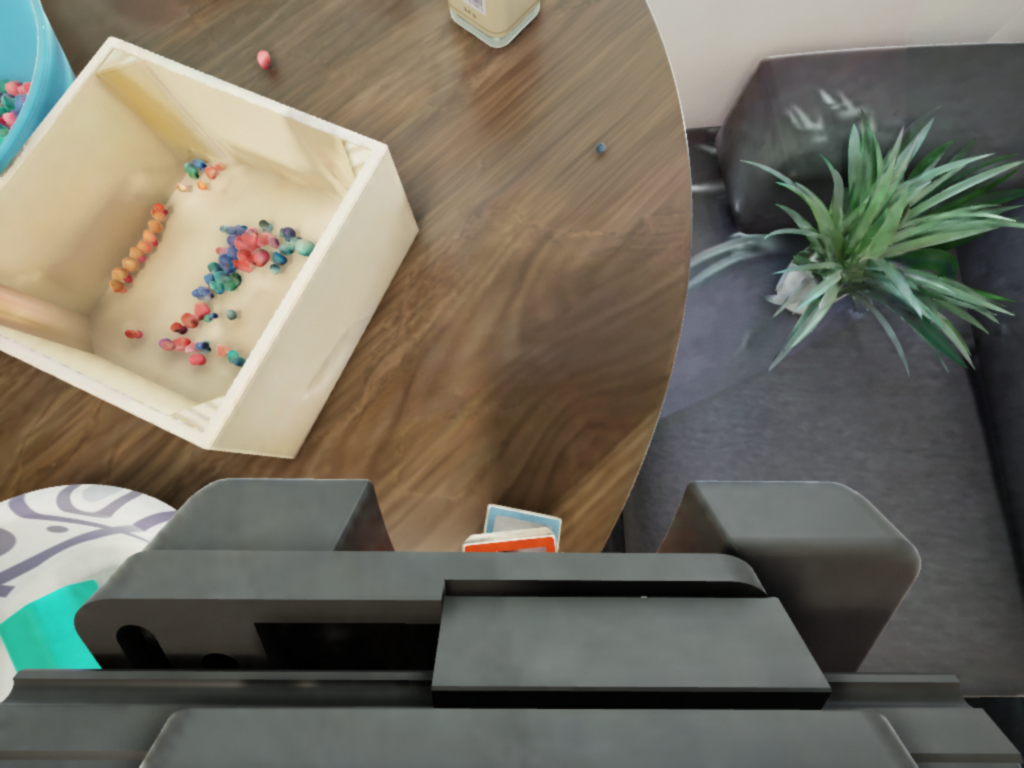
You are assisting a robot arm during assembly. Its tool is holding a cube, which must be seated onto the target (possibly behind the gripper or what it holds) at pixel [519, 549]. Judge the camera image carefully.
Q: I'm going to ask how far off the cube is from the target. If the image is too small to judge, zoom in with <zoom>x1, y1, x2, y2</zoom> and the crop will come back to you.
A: <zoom>400, 440, 640, 680</zoom>
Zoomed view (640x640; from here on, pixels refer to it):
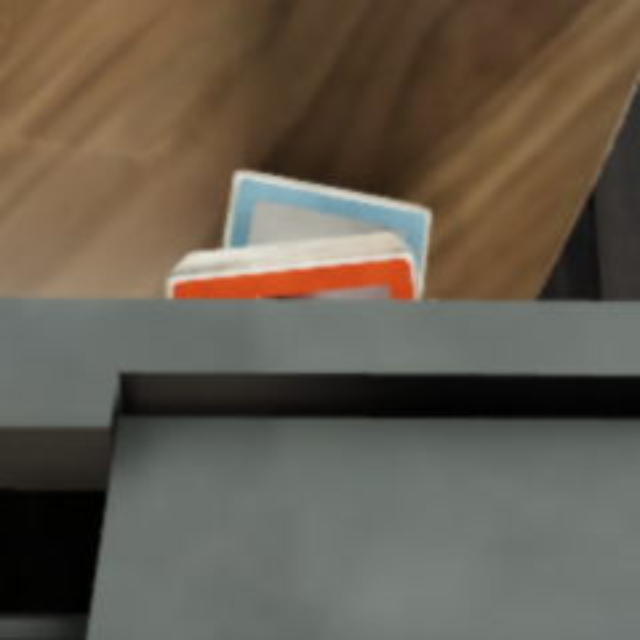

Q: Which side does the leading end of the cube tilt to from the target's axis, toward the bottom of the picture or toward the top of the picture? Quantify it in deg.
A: up, 1°

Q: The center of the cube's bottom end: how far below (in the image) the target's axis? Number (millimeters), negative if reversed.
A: 7.2

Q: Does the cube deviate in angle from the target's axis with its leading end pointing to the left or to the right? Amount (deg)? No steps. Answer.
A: left, 1°

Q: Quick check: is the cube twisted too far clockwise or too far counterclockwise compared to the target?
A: counterclockwise

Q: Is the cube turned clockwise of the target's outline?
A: No.
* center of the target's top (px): (319, 292)
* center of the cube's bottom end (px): (301, 354)
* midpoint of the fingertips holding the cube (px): (298, 327)
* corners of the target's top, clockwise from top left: (239, 176), (432, 212), (403, 413), (203, 375)
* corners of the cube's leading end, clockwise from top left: (185, 252), (394, 229), (422, 459), (204, 485)
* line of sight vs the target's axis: 8°
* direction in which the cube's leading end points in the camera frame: [0.00, 0.19, 0.98]

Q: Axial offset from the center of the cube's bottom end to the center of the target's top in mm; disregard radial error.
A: Can't tell exactly when looking along the axis: probably 4 to 24 mm. A side view would settle it.
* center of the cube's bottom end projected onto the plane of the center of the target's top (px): (302, 345)
